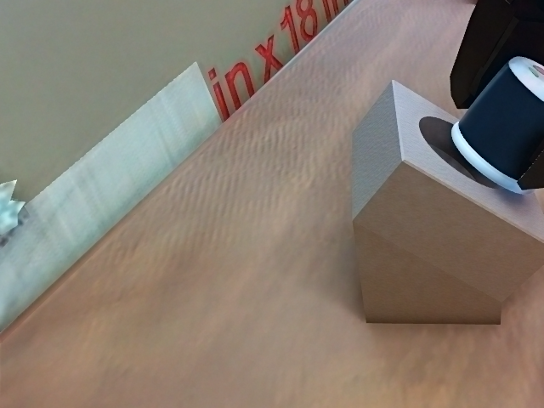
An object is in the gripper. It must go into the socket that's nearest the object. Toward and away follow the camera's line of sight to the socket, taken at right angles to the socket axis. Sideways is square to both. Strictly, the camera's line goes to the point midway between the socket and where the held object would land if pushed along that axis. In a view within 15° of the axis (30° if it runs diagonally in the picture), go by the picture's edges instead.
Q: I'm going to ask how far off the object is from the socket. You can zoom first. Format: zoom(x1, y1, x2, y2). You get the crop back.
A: zoom(324, 10, 544, 230)
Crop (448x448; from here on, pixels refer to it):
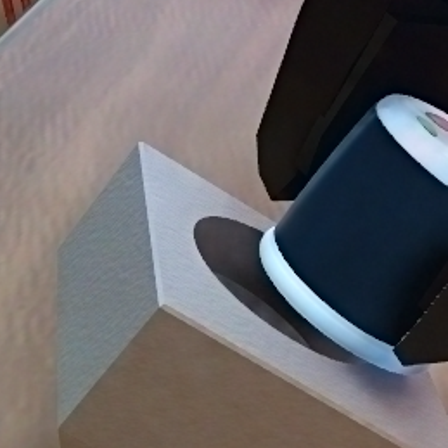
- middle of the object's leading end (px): (339, 305)
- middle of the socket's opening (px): (283, 286)
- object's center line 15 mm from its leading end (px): (406, 233)
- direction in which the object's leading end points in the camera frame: [-0.50, 0.69, 0.52]
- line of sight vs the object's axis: 73°
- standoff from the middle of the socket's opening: 3 mm
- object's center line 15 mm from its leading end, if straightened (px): (406, 233)
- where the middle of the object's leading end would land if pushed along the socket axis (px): (328, 317)

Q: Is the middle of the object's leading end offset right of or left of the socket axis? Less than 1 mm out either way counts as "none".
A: right

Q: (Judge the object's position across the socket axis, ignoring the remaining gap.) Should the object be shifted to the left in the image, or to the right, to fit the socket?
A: It should be shifted to the left.
